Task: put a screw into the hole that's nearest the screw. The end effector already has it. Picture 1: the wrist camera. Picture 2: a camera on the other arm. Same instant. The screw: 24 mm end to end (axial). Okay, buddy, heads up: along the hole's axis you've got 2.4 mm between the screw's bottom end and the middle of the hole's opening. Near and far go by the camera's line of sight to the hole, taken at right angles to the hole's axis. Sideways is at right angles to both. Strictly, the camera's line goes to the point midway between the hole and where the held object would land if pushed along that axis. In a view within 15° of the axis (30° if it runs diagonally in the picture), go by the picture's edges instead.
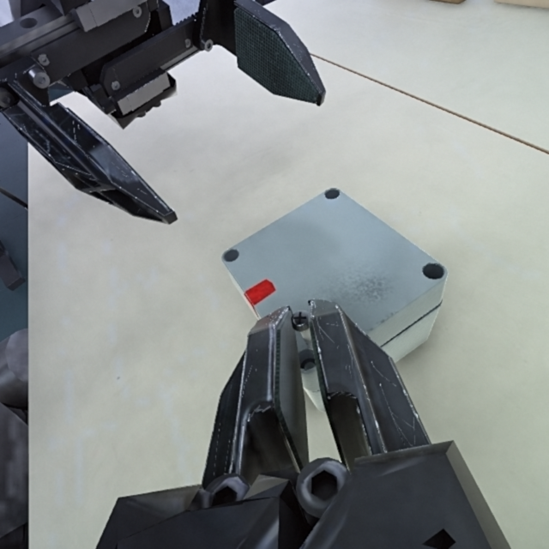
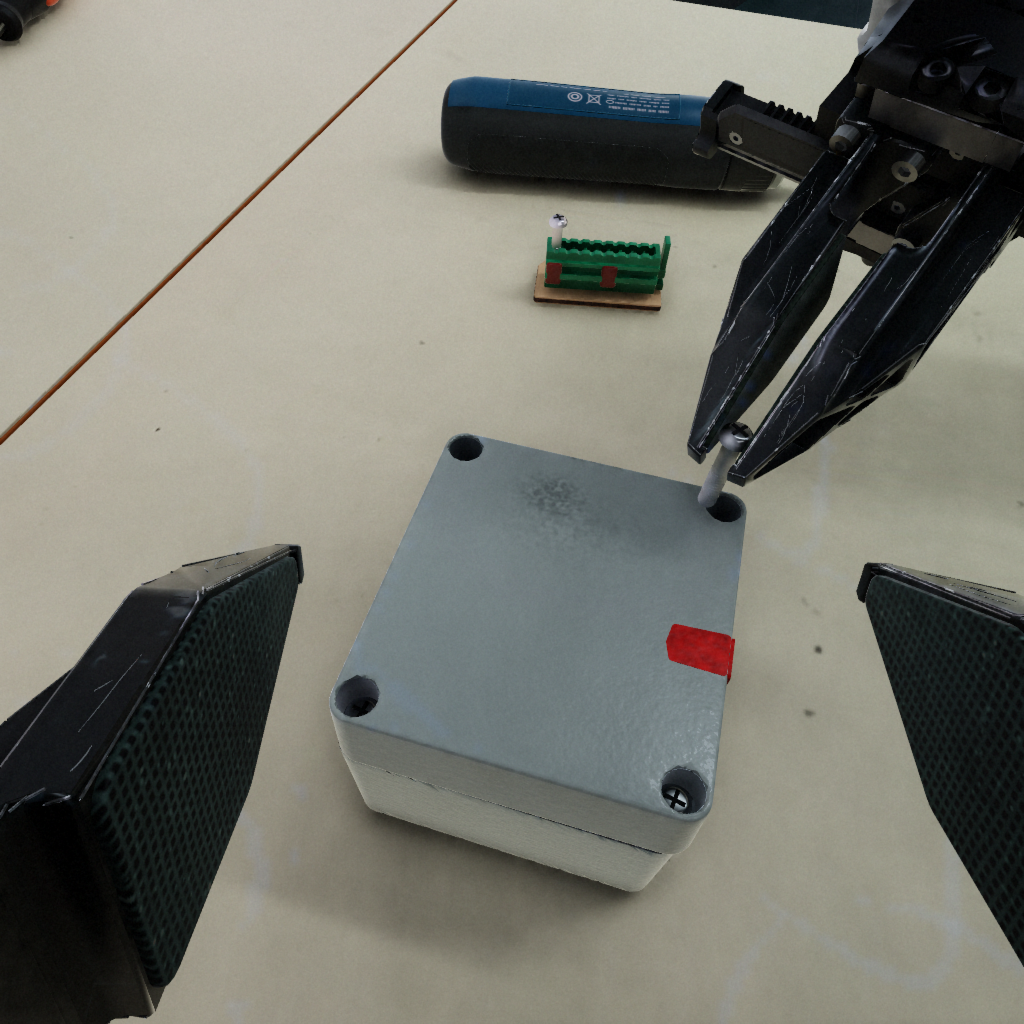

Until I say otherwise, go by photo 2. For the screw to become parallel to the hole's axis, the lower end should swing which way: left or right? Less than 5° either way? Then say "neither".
neither
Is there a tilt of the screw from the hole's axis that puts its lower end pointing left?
Yes
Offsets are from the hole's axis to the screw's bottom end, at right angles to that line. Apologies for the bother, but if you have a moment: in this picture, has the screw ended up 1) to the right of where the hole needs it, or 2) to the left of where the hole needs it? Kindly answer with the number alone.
2
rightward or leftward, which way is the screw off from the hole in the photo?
leftward
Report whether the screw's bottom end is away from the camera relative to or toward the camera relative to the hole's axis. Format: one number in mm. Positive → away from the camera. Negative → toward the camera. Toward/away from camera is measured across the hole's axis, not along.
-2.5
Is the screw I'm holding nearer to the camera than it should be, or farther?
It's nearer than it should be.
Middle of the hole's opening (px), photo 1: (306, 358)
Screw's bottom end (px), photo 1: (313, 345)
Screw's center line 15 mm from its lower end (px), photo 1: (305, 329)
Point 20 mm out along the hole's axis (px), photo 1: (297, 335)
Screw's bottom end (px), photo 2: (705, 501)
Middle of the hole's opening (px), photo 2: (724, 507)
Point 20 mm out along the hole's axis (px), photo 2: (747, 448)
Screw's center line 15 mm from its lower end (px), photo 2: (726, 458)
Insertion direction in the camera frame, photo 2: [-0.03, 0.62, 0.79]
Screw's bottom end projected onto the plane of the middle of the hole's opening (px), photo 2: (703, 508)
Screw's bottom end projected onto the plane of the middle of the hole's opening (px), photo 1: (314, 348)
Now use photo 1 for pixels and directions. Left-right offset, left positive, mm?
-4.0 mm
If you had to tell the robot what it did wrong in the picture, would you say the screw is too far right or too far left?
I'd say it's too far right.
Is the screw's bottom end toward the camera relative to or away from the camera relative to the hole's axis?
Away
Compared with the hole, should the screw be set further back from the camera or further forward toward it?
Further forward
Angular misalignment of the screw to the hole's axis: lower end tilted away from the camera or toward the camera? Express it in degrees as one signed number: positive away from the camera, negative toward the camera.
2
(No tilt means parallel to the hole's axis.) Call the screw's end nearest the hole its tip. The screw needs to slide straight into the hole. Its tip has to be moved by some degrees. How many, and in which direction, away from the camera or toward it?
2 degrees, toward the camera.
